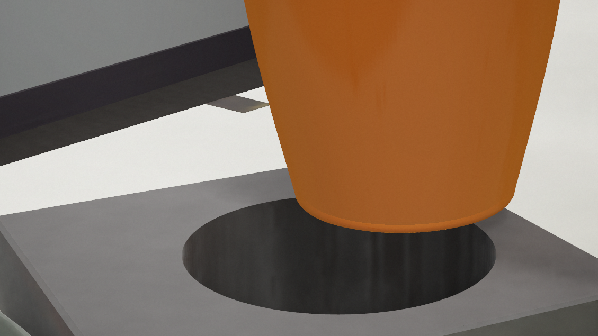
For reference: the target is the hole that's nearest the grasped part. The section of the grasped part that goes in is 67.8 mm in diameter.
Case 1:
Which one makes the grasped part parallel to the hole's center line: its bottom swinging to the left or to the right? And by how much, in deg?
2° left
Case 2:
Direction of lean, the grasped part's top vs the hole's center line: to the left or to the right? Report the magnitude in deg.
2° left
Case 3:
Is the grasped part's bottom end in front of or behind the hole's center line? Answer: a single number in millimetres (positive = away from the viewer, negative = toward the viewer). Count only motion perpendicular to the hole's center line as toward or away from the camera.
25.2
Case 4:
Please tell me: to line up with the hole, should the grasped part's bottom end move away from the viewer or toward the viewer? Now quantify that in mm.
25.2 mm toward
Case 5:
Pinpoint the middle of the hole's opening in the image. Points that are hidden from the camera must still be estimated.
(337, 248)
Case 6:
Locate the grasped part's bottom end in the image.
(404, 196)
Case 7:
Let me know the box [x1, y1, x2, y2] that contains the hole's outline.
[182, 195, 496, 314]
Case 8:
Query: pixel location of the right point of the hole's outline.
(496, 249)
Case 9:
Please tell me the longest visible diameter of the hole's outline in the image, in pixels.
314
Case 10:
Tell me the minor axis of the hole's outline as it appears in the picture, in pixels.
119
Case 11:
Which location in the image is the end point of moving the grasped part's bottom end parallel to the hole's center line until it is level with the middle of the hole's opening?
(404, 208)
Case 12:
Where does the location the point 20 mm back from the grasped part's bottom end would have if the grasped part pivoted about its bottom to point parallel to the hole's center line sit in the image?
(405, 116)
